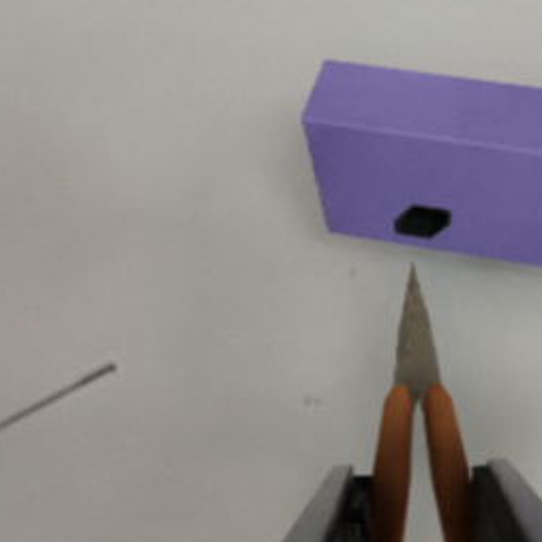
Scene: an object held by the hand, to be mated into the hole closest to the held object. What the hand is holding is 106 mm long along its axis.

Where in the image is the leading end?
(412, 263)
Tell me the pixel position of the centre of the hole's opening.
(421, 222)
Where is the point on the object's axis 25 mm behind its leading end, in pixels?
(417, 381)
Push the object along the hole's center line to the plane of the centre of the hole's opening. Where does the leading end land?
(424, 216)
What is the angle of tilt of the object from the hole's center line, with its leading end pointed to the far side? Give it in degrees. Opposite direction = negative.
-7.8
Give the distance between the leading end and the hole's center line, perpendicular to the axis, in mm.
1.6 mm
